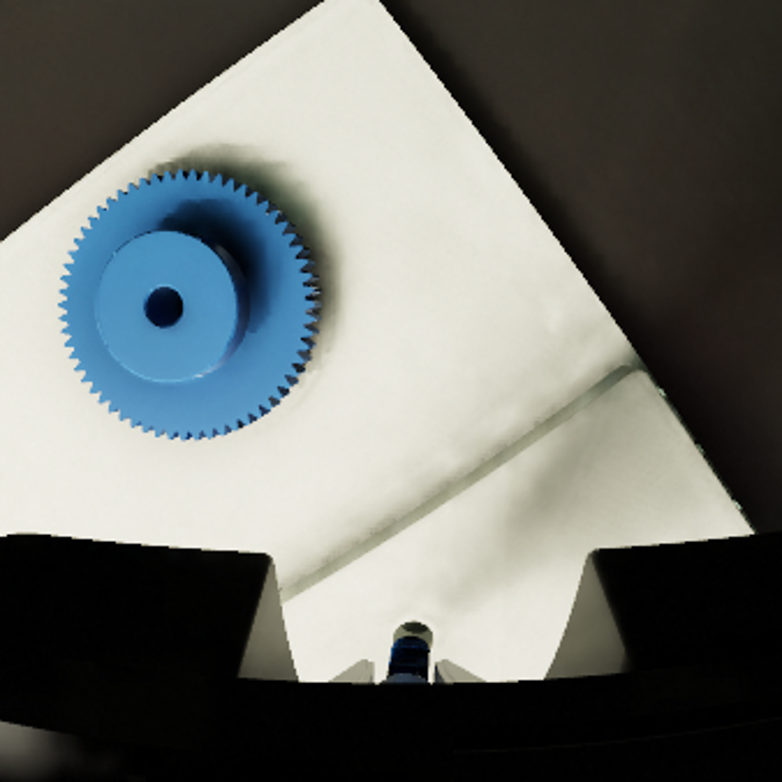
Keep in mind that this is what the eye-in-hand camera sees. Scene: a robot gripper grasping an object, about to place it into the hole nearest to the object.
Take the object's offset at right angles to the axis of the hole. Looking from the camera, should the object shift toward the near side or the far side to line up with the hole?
Far side
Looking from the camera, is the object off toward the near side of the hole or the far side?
Near side
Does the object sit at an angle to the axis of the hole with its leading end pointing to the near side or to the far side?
near side
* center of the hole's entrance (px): (413, 639)
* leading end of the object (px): (410, 651)
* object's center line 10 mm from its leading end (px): (407, 674)
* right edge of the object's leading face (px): (430, 653)
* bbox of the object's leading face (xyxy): [390, 634, 430, 667]
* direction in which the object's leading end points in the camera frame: [0.10, 0.05, 0.99]
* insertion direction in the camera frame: [0.11, 0.13, 0.99]
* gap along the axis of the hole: 12 mm
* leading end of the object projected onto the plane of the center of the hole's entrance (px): (413, 630)
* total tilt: 4 degrees
